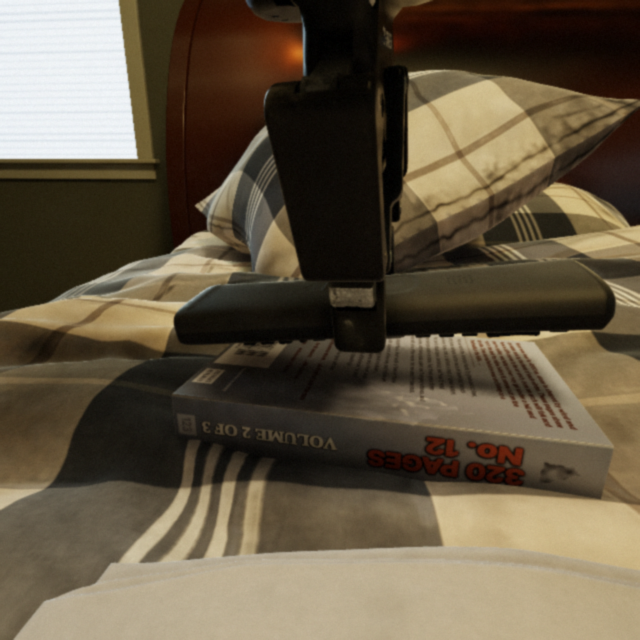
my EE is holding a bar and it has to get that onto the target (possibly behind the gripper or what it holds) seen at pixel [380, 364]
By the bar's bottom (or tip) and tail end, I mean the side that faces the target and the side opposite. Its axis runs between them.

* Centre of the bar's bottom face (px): (384, 326)
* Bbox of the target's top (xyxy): [170, 321, 617, 447]
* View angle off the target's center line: 66 degrees
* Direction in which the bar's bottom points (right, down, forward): [0.14, 0.92, 0.37]
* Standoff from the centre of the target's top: 21 mm
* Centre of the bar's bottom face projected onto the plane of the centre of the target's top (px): (382, 366)

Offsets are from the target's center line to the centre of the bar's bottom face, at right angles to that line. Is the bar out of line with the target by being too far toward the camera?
Yes

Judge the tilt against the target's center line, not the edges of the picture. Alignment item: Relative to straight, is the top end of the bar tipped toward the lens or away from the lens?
The top end is tipped 5° toward the lens.

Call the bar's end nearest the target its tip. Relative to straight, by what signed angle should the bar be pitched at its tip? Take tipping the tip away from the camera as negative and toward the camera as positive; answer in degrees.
+5°

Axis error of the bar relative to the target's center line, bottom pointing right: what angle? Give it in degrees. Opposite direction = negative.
8

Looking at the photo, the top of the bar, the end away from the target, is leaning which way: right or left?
left

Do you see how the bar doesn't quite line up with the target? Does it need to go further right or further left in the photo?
It needs to go further left.

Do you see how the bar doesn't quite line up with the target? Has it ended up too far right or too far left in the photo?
It's ended up too far right.
